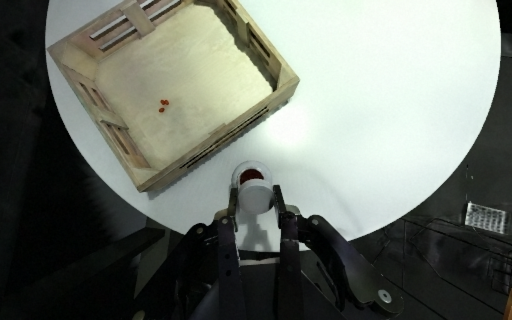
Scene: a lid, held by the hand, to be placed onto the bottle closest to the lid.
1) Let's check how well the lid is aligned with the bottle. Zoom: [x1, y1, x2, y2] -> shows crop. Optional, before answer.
[210, 130, 310, 230]
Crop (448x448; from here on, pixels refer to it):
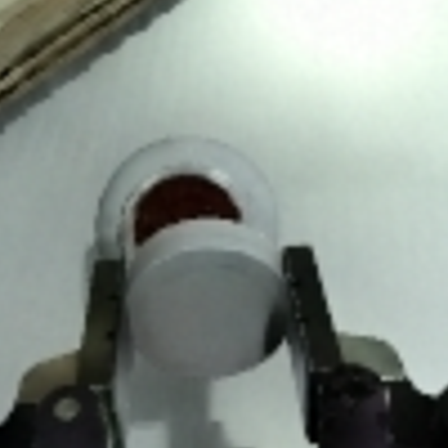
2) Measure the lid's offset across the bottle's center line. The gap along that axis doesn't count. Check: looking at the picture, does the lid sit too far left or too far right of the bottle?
Too far right
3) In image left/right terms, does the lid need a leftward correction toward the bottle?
Yes
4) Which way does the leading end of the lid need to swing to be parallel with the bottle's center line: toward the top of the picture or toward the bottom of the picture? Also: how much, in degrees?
down, 31.6°
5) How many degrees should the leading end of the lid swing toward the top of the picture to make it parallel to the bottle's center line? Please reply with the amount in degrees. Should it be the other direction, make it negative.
-31.6
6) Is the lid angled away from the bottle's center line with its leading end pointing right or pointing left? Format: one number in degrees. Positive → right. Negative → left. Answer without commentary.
-1.6
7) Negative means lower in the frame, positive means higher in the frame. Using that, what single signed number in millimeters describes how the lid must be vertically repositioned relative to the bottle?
+12 mm
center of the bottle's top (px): (185, 232)
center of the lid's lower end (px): (207, 286)
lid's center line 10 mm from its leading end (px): (208, 314)
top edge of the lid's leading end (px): (208, 217)
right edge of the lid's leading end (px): (288, 284)
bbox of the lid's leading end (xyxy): [125, 217, 287, 347]
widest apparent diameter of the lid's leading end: 163 px
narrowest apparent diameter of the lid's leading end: 129 px
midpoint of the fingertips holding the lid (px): (206, 281)
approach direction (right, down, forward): [0.00, 0.09, 1.00]
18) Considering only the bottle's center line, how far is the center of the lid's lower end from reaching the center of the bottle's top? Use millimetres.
Hard to tell when looking along the axis: about 5 to 24 mm. A look from the side would help.
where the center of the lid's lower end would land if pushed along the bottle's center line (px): (207, 279)
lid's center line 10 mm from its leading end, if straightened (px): (207, 291)
